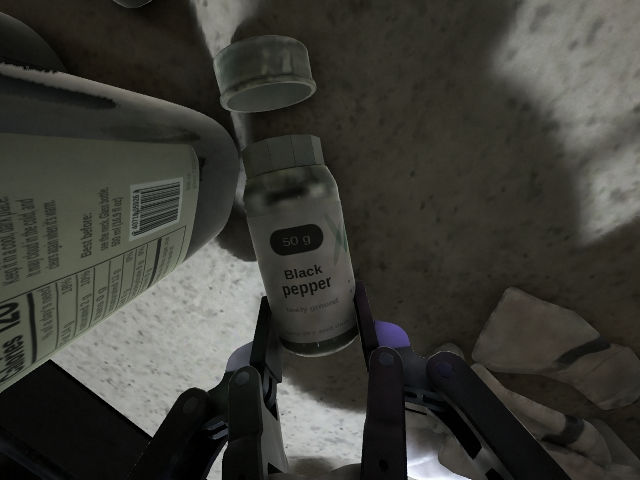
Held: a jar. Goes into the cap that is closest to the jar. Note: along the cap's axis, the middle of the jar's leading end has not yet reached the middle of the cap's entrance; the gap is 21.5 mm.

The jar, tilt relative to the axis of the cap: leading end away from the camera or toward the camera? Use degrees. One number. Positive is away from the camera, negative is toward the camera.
7.3
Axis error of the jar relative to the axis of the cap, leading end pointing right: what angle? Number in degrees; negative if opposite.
1.4
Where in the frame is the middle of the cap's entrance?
(269, 98)
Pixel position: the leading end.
(281, 147)
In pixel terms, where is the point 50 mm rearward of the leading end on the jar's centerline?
(302, 250)
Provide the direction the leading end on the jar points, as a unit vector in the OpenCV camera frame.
[-0.19, -0.97, -0.15]
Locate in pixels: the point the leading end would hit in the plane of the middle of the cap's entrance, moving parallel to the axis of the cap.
(269, 96)
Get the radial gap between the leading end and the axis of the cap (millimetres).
2.0 mm
